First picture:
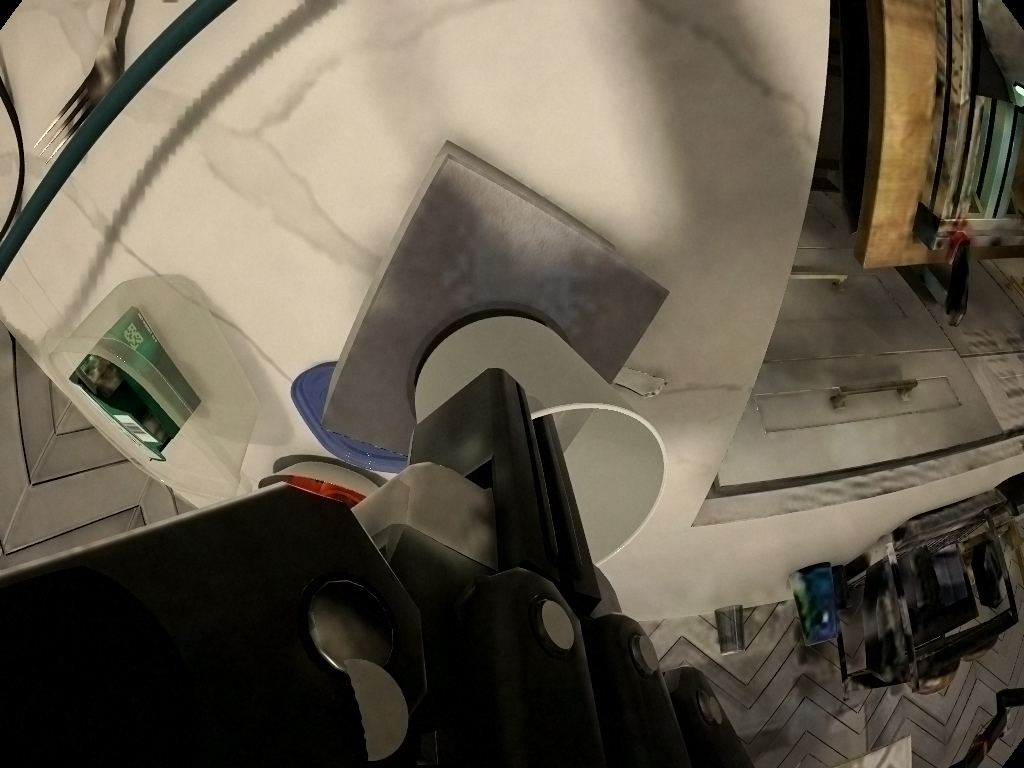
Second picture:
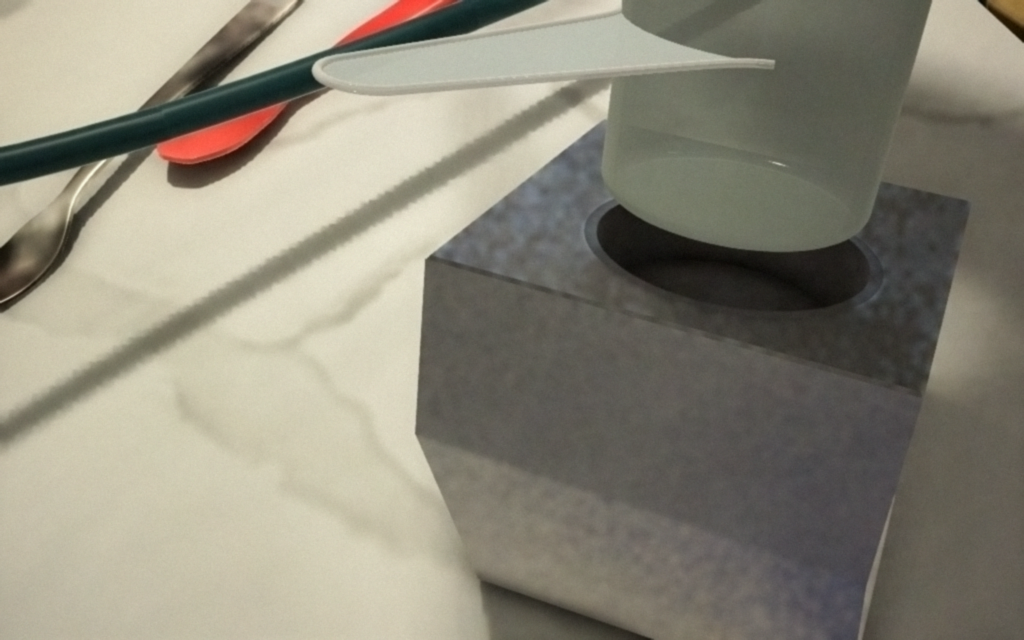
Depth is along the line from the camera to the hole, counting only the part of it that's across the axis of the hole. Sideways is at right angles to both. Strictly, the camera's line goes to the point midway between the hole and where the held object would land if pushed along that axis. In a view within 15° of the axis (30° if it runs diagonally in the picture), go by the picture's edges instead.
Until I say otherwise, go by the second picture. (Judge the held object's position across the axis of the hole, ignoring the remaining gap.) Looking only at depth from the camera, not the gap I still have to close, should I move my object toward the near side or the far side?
Toward the near side.
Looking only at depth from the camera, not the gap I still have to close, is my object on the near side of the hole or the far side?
It's on the far side.
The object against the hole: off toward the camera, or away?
away
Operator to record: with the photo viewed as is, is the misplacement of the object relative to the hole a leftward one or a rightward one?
Leftward
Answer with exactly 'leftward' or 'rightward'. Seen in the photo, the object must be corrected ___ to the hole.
rightward
